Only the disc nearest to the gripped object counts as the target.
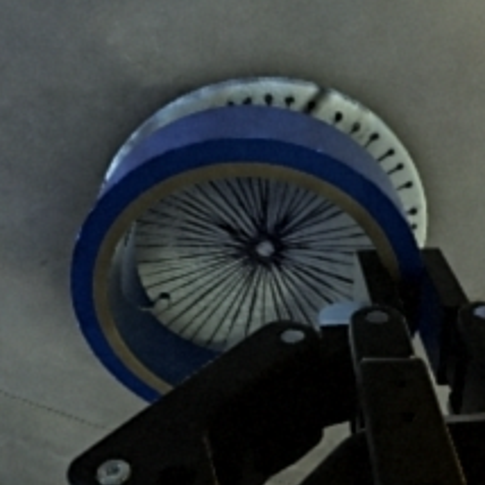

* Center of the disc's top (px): (263, 248)
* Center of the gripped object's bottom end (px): (249, 259)
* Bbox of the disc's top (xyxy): [93, 82, 427, 372]
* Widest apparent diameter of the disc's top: 335 px
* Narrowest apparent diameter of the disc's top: 288 px
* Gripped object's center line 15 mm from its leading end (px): (247, 288)
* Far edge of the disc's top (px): (281, 371)
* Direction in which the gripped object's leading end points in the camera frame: [-0.02, -0.58, 0.81]
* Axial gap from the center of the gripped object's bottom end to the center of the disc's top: 7 mm
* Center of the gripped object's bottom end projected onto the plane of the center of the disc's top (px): (247, 247)
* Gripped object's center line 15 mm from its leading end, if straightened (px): (253, 288)
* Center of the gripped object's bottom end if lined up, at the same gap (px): (265, 259)
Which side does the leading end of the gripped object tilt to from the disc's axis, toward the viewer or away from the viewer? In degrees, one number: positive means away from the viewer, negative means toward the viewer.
2
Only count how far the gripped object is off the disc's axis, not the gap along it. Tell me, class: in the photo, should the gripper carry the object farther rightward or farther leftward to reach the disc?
It should carry it farther rightward.
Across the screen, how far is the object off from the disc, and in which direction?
5 mm to the left
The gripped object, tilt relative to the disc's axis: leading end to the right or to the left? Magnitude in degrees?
6 degrees right
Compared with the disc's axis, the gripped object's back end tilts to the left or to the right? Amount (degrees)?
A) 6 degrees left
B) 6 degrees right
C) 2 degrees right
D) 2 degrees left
A
